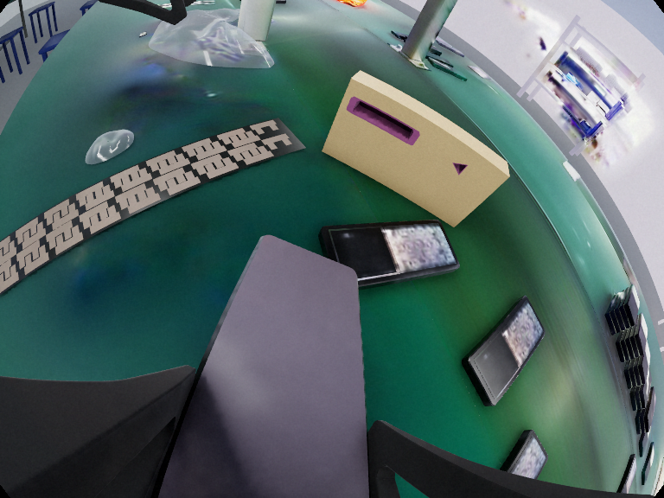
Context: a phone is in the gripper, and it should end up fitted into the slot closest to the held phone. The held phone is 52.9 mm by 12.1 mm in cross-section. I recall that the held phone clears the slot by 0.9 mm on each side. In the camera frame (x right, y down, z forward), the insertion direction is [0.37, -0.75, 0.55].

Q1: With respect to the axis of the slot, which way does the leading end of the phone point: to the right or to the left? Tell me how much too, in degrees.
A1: 9° left

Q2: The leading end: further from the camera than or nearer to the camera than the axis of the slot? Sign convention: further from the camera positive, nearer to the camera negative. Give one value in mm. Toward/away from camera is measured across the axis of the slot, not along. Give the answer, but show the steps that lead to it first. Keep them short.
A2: Leading end at (307, 259), slot at (383, 120)
Gap along the axis ≈ 148.6 mm
Pushed straight in, it lands at (380, 127)
Its miss has a component of 7.0 px further from the camera
Scale that way ≈ 0.97 px/mm
Offset = 7.0 / 0.97 = 7.2 mm
=> 7.2

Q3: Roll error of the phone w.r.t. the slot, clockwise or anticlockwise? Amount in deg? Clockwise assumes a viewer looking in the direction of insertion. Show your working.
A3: Across its leading end, its midline runs from (262, 240) to (351, 276)
Matched to the slot, that would run from (262, 241) to (351, 275)
So it's rolled about 1° clockwise
=> 1° clockwise

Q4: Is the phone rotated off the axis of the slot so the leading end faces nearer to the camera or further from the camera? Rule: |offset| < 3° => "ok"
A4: further

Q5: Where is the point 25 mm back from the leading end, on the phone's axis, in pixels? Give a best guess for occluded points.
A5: (302, 288)

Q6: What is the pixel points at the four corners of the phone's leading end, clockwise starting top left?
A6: (266, 231), (356, 268), (346, 284), (259, 249)

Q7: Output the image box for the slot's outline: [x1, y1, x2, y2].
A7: [352, 101, 413, 140]

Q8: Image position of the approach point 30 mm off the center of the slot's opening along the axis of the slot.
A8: (374, 136)

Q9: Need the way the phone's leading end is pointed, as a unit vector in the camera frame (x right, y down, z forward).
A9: [0.03, -0.50, 0.87]

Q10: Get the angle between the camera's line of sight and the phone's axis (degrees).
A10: 32

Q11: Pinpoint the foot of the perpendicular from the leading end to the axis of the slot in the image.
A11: (309, 251)
